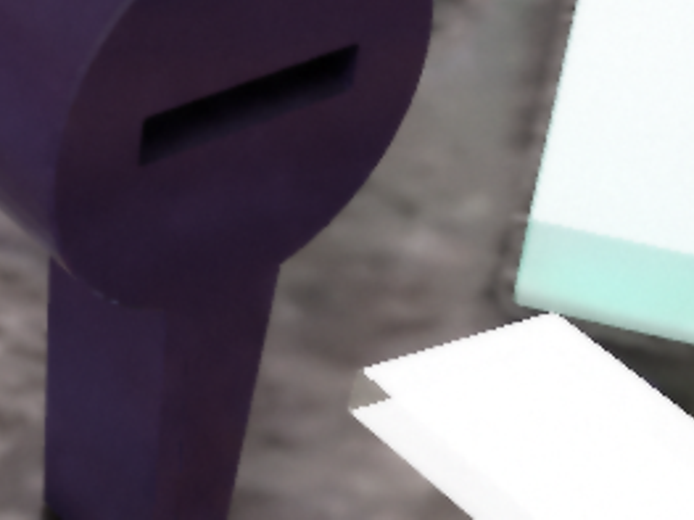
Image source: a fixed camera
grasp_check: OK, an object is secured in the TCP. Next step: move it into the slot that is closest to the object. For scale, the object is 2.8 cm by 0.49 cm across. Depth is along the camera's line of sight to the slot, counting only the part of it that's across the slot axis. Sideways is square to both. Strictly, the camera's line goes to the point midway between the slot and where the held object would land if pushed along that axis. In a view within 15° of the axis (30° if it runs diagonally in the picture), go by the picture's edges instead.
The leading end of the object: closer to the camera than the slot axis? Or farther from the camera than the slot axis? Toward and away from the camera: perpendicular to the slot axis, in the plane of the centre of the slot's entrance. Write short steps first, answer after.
Leading end at (451, 358), slot at (250, 103)
Gap along the axis ≈ 34.3 mm
Pushed straight in, it lands at (237, 180)
Its miss has a component of 37.6 px farther from the camera
Scale that way ≈ 5.68 px/mm
Offset = 37.6 / 5.68 = 6.6 mm
Answer: Farther
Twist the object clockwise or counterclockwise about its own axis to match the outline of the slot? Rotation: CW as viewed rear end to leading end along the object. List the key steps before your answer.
Across its leading end, its midline runs from (445, 378) to (457, 337)
Matched to the slot, that would run from (447, 377) to (454, 338)
So it's rolled about 8° clockwise
Answer: Counterclockwise
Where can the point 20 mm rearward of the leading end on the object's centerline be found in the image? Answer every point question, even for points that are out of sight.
(592, 473)
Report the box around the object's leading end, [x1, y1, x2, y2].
[342, 308, 554, 410]
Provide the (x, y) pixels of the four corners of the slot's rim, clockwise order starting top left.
(143, 118), (359, 42), (352, 89), (137, 167)
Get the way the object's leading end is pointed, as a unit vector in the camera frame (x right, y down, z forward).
[-0.59, -0.44, 0.67]
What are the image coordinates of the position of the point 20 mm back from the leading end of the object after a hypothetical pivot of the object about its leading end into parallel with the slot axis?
(591, 475)
